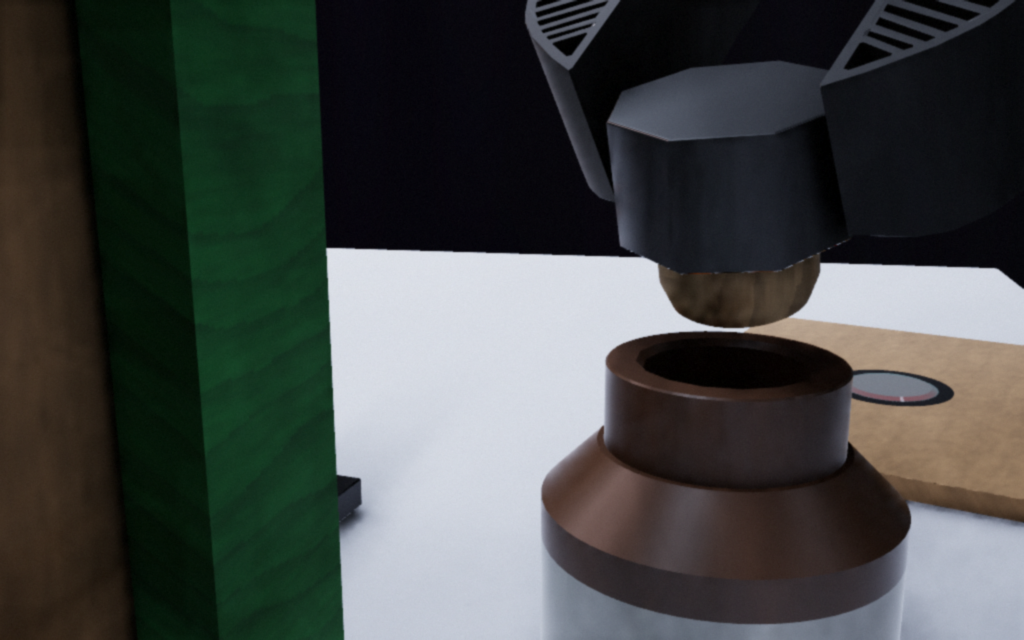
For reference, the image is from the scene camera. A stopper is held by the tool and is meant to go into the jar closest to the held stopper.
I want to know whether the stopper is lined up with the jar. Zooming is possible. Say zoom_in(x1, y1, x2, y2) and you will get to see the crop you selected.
zoom_in(500, 30, 980, 510)
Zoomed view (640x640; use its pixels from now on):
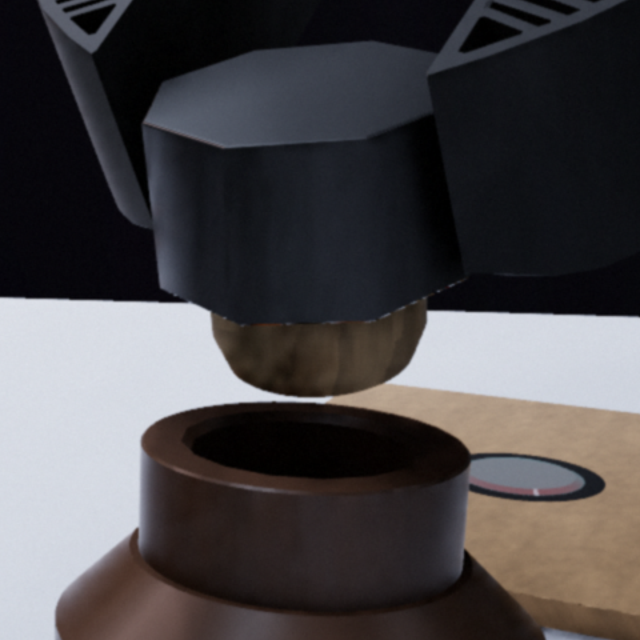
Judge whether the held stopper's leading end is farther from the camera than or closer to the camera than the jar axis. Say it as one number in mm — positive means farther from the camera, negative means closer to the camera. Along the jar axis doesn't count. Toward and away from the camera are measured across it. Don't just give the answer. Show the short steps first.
Leading end at (319, 354), jar at (302, 441)
Gap along the axis ≈ 8.7 mm
Pushed straight in, it lands at (315, 434)
Its miss has a component of 8.2 px farther from the camera
Scale that way ≈ 2.58 px/mm
Offset = 8.2 / 2.58 = 3.2 mm
Final answer: 3.2
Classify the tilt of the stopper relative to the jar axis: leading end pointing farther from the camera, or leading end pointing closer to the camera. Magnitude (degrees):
Farther, 15°
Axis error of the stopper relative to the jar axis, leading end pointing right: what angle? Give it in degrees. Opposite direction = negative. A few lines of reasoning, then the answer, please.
Leading end at (319, 354)
20 mm back along its center line: (309, 176)
If it were straight, that would be at (329, 164)
The difference has a component of 19.1 px left
At about 10.13 px/mm, that's 19.1 / 10.13 = 1.9 mm
Its upper end leans asin(1.9 / 20) = 5° that way, so its leading end points right
Final answer: 5
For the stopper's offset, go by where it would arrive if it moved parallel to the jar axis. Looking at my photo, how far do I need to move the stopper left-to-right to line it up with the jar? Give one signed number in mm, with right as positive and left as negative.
-1.3 mm
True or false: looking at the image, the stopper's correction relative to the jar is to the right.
False
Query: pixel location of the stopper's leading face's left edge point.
(224, 358)
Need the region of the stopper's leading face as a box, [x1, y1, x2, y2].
[224, 312, 418, 401]
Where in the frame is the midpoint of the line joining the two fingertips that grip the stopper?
(277, 185)
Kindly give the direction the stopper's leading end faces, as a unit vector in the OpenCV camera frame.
[0.15, 0.87, 0.46]
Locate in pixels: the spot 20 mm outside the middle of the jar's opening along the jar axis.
(311, 253)
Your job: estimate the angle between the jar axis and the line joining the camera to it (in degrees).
74°
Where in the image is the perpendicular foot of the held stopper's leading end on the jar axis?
(306, 361)
